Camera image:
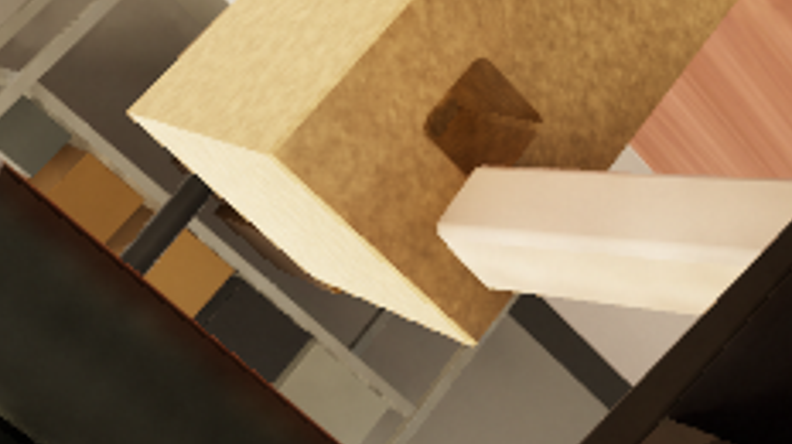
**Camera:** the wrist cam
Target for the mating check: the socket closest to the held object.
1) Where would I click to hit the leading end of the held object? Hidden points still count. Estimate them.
[480, 226]

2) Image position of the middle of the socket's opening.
[484, 124]

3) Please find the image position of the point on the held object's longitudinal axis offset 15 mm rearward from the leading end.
[619, 241]

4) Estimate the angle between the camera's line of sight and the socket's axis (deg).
31

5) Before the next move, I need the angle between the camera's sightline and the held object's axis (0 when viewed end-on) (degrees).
39

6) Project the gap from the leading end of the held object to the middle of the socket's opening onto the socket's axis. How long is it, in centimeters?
0.2 cm

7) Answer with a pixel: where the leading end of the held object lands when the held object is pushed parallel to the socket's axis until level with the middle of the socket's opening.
[466, 221]

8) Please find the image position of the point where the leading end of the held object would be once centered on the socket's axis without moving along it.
[498, 127]

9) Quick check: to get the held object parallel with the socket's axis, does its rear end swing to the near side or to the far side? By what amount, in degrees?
7 deg to the near side

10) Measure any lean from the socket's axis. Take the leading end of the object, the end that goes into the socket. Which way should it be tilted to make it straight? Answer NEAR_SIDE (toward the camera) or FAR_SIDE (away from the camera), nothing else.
FAR_SIDE
